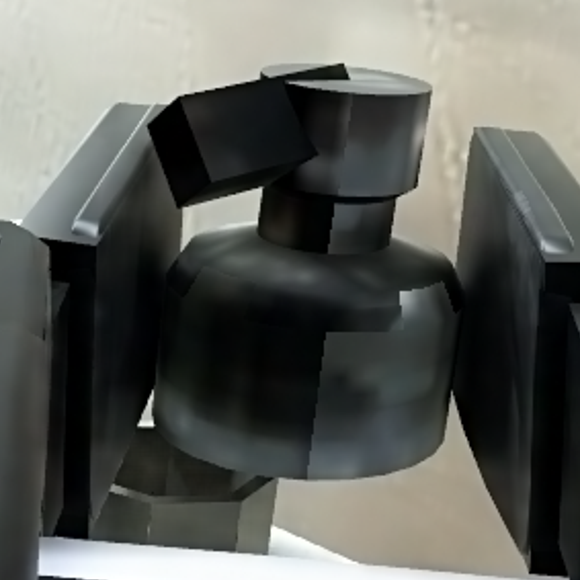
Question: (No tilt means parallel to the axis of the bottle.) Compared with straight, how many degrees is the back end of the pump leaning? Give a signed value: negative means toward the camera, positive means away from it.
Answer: -2.3°

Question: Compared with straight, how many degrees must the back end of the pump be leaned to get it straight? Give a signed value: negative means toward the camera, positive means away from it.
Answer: +2.3°

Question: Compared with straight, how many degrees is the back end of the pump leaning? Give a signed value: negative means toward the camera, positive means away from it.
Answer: -2.3°

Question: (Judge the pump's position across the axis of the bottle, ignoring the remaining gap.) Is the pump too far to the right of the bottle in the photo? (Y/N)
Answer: Y

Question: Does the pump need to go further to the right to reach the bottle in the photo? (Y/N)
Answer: N

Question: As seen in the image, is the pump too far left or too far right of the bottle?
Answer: Too far right
